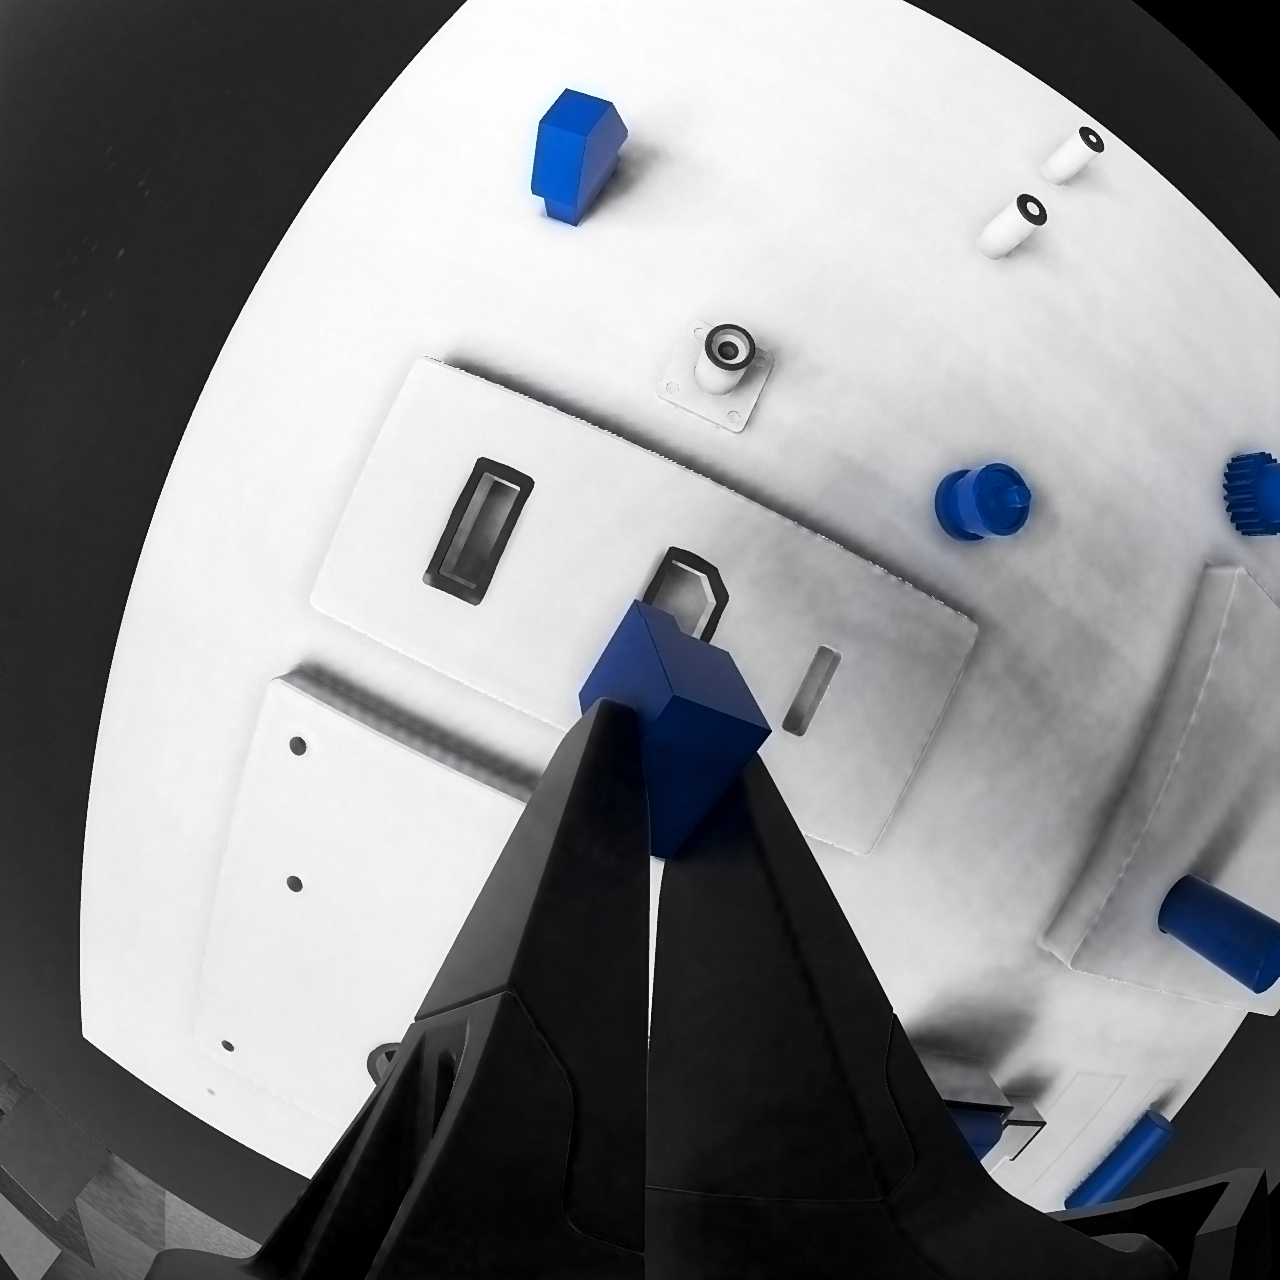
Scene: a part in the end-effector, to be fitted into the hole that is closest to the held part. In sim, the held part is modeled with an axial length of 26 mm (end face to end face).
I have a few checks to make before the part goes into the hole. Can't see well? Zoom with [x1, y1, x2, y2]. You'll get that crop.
[440, 510, 820, 890]
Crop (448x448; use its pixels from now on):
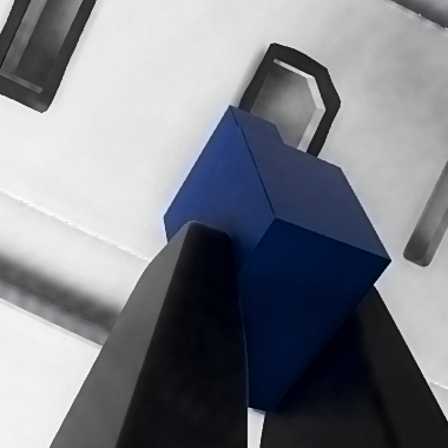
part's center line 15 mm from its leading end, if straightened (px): (228, 194)
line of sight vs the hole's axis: 6°
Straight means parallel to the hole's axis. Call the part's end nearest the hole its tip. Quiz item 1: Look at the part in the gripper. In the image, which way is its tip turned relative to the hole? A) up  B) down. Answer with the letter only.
A
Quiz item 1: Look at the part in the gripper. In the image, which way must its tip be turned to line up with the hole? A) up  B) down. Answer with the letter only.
B
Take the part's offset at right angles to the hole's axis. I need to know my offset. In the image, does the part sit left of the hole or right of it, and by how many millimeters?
Left of it, 8.1 mm
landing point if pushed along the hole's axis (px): (222, 157)
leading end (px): (225, 175)
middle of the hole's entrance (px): (279, 130)
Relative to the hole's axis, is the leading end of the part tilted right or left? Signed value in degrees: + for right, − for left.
-9
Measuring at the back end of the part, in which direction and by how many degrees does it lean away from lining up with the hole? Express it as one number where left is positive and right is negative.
-9°
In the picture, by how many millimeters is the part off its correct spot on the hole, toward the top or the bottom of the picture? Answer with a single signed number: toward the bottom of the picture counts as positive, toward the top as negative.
+3.9 mm
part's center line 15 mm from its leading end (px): (250, 254)
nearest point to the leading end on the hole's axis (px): (294, 142)
